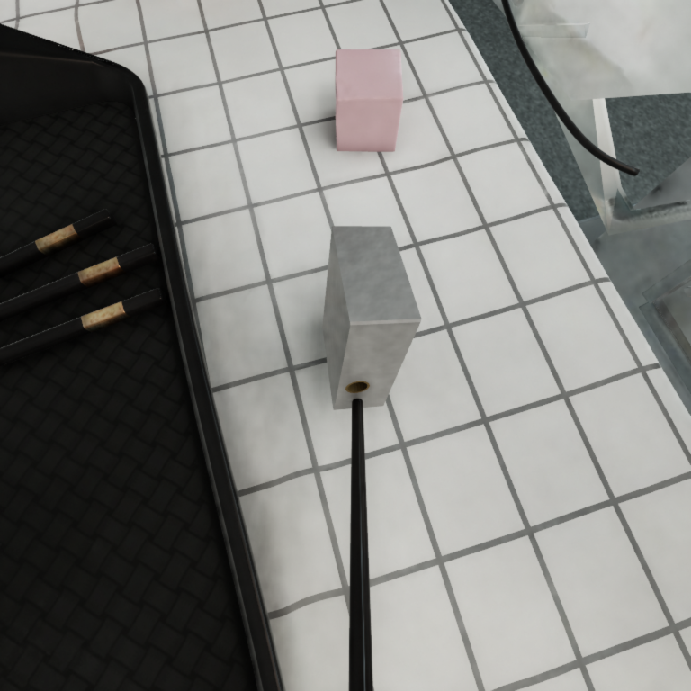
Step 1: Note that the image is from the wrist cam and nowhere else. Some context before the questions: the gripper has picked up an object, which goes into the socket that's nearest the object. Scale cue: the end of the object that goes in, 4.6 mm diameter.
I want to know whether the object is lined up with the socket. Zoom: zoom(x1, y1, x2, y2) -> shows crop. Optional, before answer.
zoom(320, 360, 420, 460)
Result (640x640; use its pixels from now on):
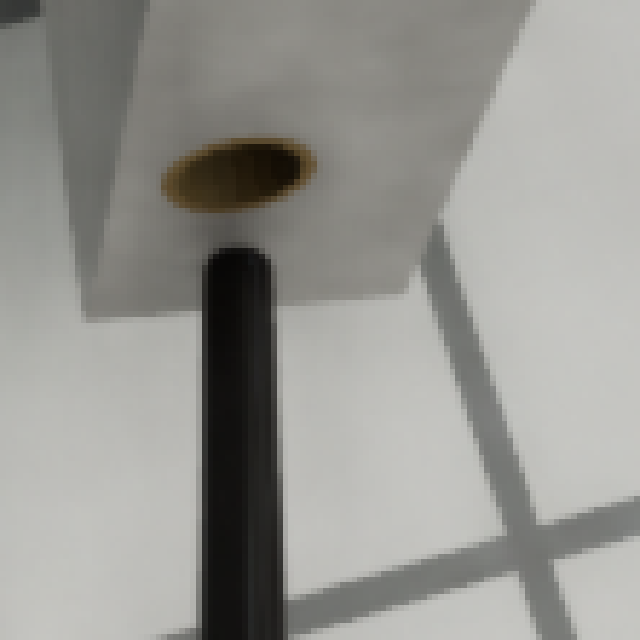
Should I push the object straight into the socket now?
No. Tilt the object's tail end 8° to the right and 5° away from the viewer, pivoting on its leading end. Shift the object 0.08 cm to the right and 0.92 cm toward the viewer. Then guide it straight in.
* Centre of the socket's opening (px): [238, 175]
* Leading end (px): [237, 257]
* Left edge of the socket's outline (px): [175, 187]
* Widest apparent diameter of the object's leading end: 72 px
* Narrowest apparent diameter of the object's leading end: 36 px
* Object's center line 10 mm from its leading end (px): [239, 419]
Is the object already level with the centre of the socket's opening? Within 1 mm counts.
Yes
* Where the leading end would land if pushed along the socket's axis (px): [236, 251]
